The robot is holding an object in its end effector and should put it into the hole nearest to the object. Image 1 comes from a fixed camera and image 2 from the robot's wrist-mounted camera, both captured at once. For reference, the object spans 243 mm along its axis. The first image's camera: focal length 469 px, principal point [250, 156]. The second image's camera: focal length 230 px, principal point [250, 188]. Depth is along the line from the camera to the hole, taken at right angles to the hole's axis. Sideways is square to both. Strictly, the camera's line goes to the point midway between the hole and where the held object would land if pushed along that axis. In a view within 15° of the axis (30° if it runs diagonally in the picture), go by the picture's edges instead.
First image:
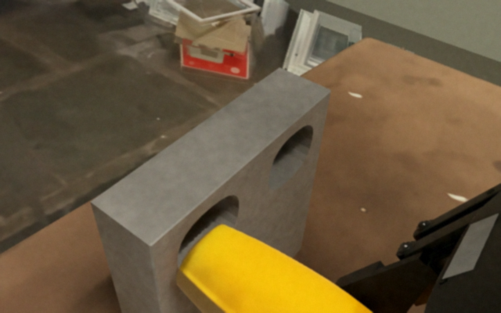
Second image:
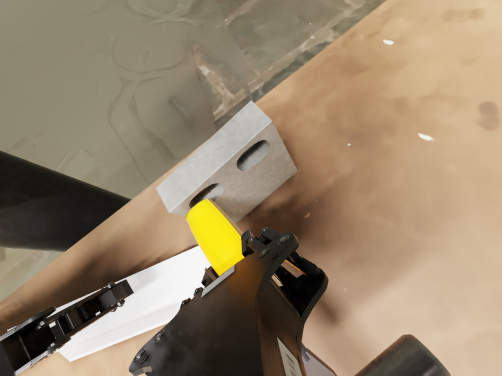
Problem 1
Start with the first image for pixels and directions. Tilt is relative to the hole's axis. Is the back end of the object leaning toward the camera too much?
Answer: No
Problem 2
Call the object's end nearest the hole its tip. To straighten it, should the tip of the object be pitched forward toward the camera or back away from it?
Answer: The tip should be pitched back away from the camera.
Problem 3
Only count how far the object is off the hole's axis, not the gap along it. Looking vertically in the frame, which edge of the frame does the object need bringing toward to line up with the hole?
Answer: The top edge
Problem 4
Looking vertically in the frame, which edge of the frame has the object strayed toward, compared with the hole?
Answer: The bottom edge
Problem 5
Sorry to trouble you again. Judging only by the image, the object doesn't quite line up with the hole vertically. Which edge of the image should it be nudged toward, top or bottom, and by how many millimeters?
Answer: Top, 7.3 mm
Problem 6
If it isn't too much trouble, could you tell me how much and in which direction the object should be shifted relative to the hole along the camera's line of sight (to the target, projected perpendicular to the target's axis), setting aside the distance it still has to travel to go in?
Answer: 8.2 mm away from the camera
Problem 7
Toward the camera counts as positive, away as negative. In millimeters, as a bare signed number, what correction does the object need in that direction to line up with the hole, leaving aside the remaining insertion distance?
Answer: -8.2
